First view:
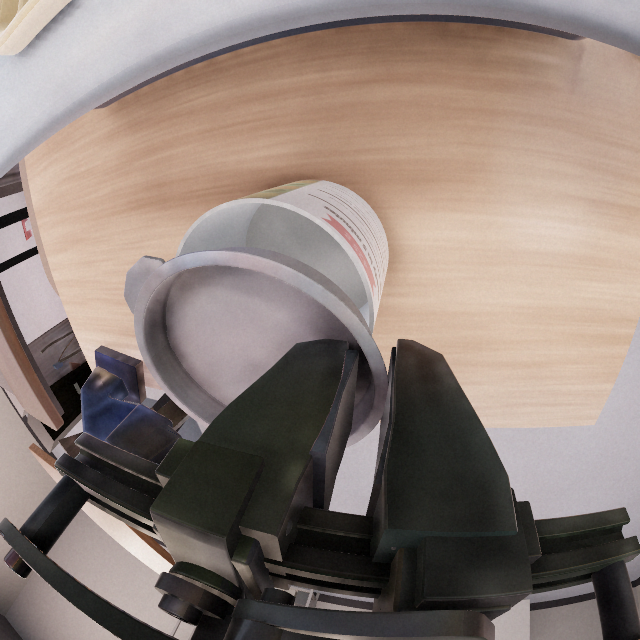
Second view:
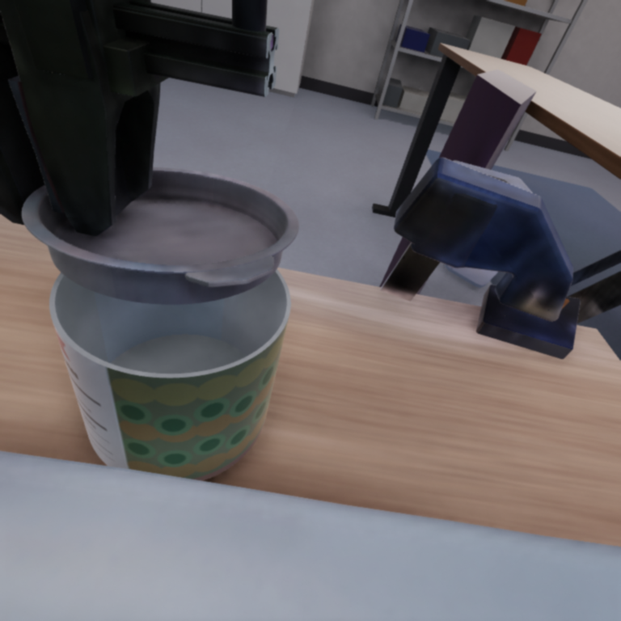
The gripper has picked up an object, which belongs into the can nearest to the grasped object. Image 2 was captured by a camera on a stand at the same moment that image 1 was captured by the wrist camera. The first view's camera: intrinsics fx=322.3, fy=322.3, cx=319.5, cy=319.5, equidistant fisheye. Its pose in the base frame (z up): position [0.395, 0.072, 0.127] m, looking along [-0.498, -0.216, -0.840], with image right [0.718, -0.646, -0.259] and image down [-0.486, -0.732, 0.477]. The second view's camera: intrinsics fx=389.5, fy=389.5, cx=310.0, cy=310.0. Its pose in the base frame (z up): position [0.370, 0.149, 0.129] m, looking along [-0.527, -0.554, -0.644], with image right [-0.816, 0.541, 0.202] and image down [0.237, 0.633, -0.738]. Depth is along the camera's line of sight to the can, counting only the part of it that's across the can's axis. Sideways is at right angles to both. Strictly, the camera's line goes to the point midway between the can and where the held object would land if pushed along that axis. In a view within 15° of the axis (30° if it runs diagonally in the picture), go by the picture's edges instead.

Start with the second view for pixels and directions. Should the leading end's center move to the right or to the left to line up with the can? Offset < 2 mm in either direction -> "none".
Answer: none

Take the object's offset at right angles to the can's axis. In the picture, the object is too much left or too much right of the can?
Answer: Too much left

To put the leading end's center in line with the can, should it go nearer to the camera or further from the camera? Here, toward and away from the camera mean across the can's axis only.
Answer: Nearer

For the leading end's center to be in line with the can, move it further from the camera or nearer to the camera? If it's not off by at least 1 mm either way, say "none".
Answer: Nearer

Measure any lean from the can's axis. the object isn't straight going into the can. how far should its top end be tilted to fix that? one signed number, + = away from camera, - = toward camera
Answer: -6°

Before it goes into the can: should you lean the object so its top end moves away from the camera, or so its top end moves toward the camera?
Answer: toward
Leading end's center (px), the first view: [262, 352]
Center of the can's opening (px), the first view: [261, 310]
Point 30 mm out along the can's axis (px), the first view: [204, 375]
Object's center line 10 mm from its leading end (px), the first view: [248, 378]
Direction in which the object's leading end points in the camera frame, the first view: [0.21, -0.57, 0.80]
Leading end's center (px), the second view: [175, 243]
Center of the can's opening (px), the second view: [181, 289]
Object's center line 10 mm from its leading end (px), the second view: [174, 208]
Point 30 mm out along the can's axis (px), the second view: [179, 189]
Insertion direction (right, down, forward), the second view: [-0.20, 0.74, 0.64]
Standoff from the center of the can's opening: 10.3 mm
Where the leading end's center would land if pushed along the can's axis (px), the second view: [175, 272]
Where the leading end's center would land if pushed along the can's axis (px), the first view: [276, 332]

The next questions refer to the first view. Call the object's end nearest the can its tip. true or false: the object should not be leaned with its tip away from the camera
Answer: false

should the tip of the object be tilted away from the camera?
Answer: yes

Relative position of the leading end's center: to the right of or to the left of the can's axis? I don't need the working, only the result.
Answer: Right
